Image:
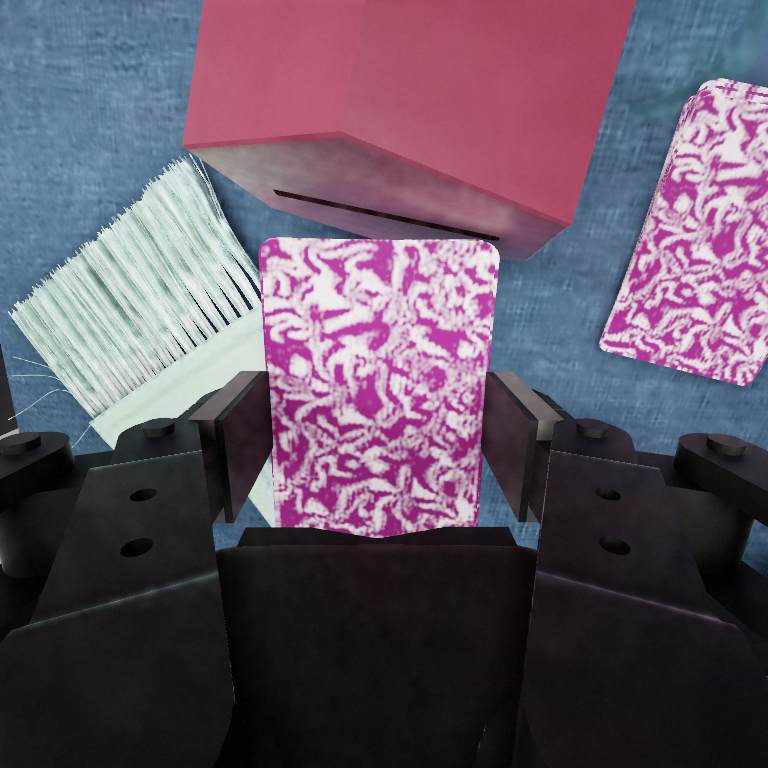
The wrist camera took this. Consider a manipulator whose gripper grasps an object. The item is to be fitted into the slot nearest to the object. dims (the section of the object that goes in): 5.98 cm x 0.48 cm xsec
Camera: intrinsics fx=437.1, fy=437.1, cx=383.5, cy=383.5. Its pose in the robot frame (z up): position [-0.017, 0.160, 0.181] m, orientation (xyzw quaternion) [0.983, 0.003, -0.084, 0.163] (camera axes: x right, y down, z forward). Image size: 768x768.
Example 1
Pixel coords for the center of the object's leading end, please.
(378, 238)
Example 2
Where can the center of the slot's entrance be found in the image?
(383, 215)
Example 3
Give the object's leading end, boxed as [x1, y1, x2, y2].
[260, 236, 493, 239]
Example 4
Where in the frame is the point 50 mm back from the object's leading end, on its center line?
(377, 429)
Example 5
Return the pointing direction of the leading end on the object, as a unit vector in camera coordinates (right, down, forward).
[0.01, -0.96, -0.27]
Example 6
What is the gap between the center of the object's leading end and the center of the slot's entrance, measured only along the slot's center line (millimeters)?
7.2 mm
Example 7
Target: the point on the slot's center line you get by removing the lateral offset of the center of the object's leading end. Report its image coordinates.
(377, 242)
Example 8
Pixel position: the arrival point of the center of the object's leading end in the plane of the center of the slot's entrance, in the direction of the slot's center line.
(385, 208)
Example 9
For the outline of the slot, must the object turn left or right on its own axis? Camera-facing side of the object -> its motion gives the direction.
Left
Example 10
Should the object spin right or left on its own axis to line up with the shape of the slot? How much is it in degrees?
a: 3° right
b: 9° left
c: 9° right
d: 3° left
b
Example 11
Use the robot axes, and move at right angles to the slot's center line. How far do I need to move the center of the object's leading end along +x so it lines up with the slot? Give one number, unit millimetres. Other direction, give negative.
-1.8
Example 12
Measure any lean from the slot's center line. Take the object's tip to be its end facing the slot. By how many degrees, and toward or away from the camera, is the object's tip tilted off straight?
6 degrees, toward the camera.
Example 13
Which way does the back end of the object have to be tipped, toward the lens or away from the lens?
Toward the lens
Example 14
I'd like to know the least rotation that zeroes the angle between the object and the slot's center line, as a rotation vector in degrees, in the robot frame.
[-8, -1, -11]
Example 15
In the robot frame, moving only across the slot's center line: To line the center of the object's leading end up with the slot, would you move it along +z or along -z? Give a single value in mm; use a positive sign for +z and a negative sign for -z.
-7.8
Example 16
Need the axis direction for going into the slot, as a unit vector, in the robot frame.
[0.22, 0.96, -0.20]
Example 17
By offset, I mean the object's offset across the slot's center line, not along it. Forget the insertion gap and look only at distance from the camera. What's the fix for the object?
Move it away from the camera.
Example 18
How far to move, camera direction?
8.1 mm away from the camera.
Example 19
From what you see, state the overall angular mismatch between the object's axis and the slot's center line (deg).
14°
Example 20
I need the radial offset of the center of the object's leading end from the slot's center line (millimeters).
8.1 mm
